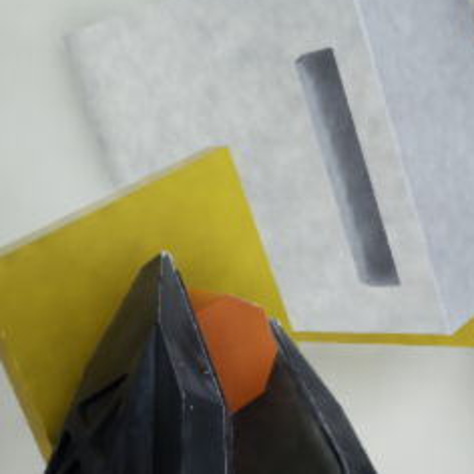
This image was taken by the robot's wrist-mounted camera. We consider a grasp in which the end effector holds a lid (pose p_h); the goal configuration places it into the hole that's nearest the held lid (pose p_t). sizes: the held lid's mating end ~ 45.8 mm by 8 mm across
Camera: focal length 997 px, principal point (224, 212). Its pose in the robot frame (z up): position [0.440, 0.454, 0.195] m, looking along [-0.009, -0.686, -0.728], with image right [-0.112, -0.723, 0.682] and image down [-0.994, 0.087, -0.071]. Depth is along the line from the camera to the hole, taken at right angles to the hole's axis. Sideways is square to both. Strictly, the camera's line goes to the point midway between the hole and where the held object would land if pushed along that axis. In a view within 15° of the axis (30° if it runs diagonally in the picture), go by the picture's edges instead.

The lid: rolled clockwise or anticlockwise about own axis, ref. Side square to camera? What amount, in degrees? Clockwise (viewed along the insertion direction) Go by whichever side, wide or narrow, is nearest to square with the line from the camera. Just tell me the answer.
Clockwise, 21 degrees

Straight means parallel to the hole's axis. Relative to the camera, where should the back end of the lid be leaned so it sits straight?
Toward the camera

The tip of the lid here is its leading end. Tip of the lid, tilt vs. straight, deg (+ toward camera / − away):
11°

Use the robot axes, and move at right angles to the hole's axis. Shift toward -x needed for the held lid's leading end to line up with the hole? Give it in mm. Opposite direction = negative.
-6.9

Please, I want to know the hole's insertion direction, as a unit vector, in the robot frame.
[0.27, -0.96, 0.00]

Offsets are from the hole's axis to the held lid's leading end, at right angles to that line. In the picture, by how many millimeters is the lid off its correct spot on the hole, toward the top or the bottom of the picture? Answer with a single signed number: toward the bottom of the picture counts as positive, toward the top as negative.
+7.7 mm

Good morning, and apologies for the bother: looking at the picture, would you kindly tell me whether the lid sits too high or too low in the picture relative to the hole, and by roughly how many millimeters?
Too low, by 7.7 mm

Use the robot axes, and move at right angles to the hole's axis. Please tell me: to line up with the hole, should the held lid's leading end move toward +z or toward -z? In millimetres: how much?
-z, 2.9 mm
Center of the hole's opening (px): (347, 171)
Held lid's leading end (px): (259, 271)
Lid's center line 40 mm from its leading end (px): (59, 389)
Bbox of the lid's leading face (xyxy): [205, 145, 315, 392]
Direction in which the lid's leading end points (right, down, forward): [0.76, -0.41, 0.50]
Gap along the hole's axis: 32.4 mm
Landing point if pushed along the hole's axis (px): (369, 205)
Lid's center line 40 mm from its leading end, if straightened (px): (79, 380)
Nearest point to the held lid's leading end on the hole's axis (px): (235, 233)
